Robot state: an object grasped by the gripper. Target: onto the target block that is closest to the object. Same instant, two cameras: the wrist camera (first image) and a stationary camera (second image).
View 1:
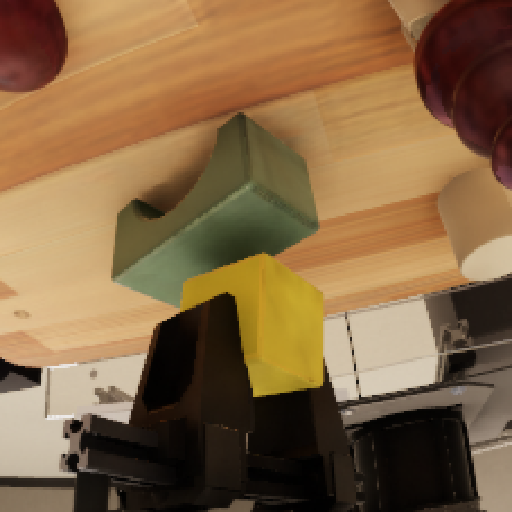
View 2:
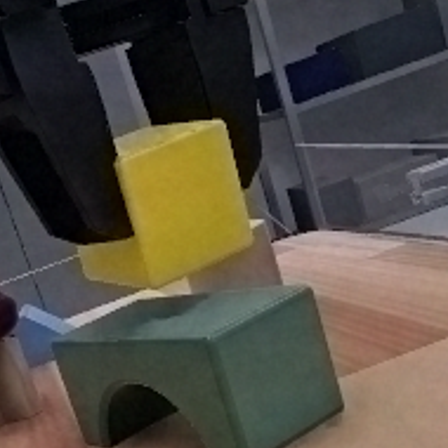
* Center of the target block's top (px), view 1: (208, 259)
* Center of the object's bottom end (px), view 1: (254, 285)
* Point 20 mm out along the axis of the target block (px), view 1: (210, 319)
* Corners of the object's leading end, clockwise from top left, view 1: (182, 279), (264, 249), (324, 291), (246, 313)
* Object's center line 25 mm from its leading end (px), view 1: (250, 369)
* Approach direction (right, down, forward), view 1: [-0.02, -0.82, 0.57]
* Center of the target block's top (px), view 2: (166, 313)
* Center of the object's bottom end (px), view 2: (168, 263)
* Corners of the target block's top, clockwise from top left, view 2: (45, 340), (138, 297), (313, 280), (206, 335)
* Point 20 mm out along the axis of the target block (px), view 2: (138, 227)
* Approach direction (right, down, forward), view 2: [0.33, 0.91, 0.24]
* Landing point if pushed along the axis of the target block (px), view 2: (179, 298)
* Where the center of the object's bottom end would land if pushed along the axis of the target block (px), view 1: (252, 260)
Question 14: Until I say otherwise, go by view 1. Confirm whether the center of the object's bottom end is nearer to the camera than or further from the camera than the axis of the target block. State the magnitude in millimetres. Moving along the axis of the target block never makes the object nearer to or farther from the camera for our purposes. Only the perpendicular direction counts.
Further, 2.2 mm
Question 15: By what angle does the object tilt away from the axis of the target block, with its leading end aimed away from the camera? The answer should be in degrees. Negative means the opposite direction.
-3.9
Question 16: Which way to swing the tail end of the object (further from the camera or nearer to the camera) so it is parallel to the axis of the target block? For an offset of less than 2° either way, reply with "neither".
Nearer
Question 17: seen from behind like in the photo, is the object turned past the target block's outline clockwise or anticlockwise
clockwise
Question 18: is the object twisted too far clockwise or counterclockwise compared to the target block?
clockwise
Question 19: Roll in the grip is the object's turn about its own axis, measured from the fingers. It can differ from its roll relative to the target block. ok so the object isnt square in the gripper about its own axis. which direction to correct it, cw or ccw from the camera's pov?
ccw
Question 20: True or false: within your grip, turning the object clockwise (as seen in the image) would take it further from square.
True
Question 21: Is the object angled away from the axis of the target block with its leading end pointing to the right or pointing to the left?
Right
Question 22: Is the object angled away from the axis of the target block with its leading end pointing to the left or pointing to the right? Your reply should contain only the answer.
Right
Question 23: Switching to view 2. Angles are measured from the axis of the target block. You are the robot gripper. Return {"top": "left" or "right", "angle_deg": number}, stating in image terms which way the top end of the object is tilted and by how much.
{"top": "right", "angle_deg": 3.0}
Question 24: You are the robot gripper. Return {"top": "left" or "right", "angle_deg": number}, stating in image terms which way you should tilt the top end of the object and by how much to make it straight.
{"top": "left", "angle_deg": 3.0}
